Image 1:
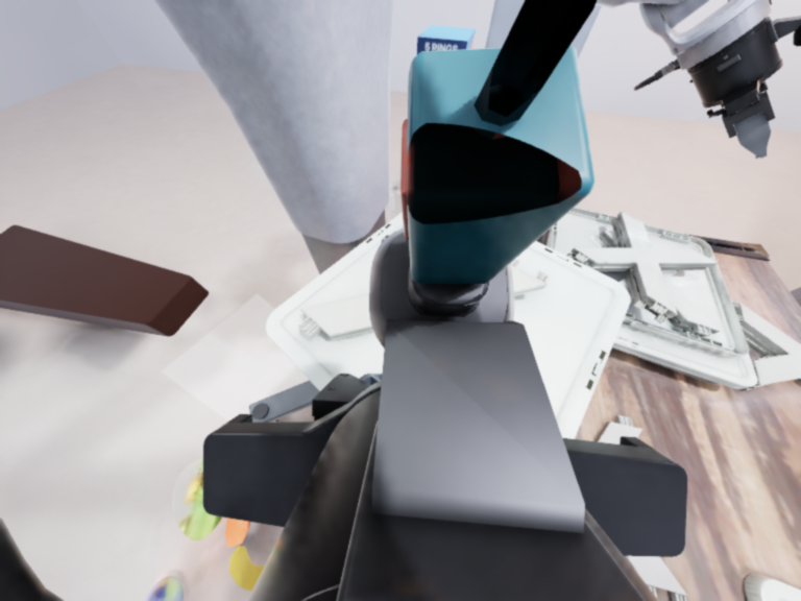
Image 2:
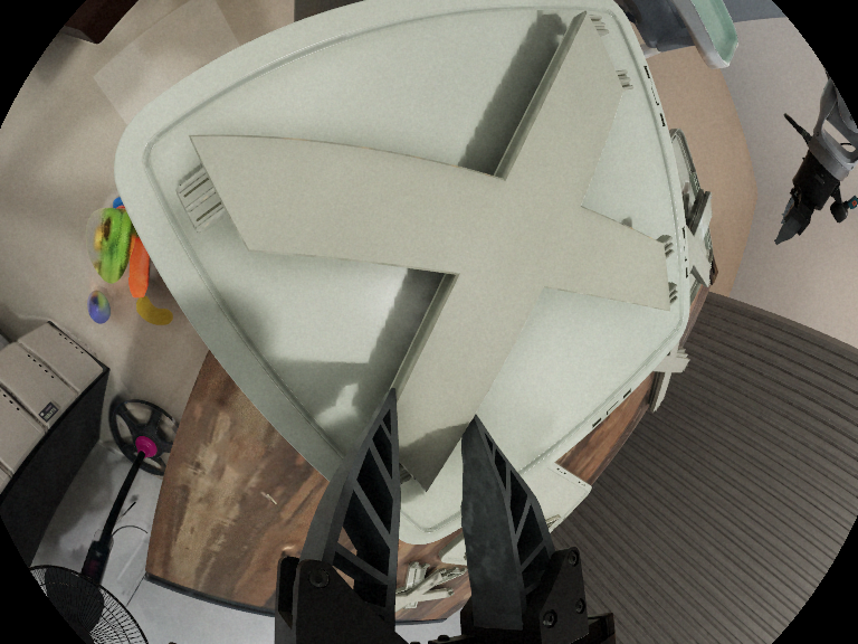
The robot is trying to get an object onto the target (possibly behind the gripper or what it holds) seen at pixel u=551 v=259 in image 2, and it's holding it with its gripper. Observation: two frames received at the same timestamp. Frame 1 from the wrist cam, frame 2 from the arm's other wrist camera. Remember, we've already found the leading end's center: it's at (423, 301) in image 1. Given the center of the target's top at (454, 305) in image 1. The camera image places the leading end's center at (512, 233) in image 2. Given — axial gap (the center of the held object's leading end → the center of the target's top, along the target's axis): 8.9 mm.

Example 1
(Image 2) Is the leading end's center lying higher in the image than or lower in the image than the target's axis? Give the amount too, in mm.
Higher, 7 mm

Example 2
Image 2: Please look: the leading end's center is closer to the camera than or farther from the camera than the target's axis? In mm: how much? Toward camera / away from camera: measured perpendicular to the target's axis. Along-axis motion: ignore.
Closer, 28 mm

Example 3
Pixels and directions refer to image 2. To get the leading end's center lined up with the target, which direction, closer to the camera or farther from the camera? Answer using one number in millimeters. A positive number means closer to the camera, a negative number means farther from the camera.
-28

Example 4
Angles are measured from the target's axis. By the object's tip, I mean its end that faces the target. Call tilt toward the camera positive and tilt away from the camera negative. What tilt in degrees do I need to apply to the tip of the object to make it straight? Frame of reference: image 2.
+3°

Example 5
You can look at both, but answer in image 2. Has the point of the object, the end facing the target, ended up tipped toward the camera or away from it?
Away from it
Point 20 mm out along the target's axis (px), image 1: (459, 293)
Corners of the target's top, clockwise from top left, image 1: (255, 323), (431, 188), (636, 289), (512, 595)
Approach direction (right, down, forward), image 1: [0.00, 0.53, 0.85]
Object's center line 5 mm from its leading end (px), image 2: (520, 234)
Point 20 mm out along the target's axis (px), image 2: (585, 268)
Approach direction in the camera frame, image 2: [-0.35, -0.30, 0.89]
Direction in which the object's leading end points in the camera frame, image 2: [-0.30, -0.31, 0.90]
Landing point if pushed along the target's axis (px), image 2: (498, 232)
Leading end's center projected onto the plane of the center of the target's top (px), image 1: (422, 306)
